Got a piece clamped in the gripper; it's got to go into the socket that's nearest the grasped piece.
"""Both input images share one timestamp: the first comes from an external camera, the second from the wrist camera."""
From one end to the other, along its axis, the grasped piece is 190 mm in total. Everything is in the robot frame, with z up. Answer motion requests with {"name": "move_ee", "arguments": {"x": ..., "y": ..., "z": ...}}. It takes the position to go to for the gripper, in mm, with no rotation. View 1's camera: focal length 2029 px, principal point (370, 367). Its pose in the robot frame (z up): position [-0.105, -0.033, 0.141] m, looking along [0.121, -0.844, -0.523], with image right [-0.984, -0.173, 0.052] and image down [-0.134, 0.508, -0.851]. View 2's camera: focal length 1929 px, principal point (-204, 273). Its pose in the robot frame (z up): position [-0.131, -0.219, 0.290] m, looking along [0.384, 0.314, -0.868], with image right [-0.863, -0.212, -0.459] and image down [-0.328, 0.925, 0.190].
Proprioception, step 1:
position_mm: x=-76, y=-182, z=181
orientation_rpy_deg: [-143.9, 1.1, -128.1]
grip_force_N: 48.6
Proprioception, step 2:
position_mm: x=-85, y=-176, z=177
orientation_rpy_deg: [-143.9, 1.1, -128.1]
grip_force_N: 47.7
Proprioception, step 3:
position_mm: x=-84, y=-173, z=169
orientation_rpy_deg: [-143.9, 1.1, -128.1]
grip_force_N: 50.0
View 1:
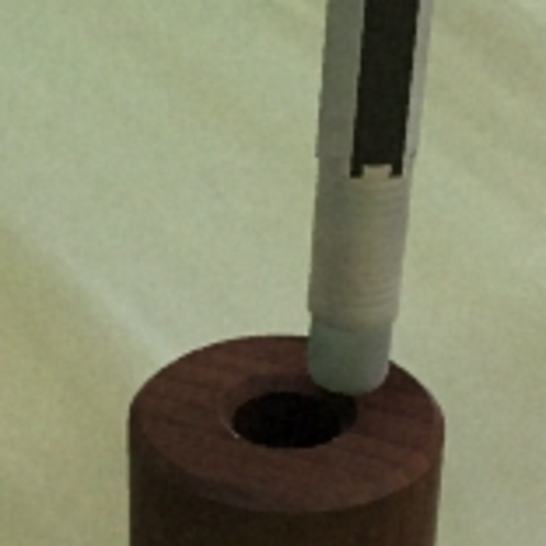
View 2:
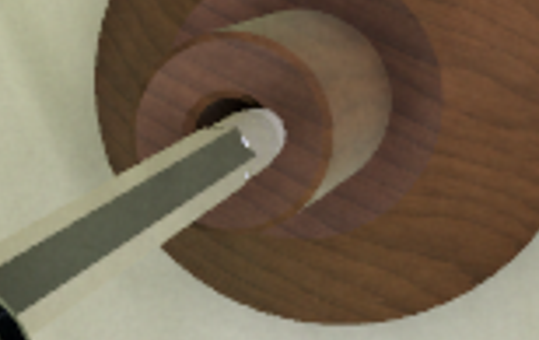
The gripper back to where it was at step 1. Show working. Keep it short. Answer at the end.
Now at x=-84, y=-173, z=169
Move by x=8, y=-9, z=12
x: -84 + 8 = -76
y: -173 - 9 = -182
z: 169 + 12 = 181
So: {"name": "move_ee", "arguments": {"x": -76, "y": -182, "z": 181}}
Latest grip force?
50.0 N
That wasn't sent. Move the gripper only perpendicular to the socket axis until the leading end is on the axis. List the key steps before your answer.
Now at x=-84, y=-173, z=169
Move by x=4, y=2, z=0
x: -84 + 4 = -80
y: -173 + 2 = -171
z: 169 + 0 = 169
So: {"name": "move_ee", "arguments": {"x": -80, "y": -171, "z": 169}}
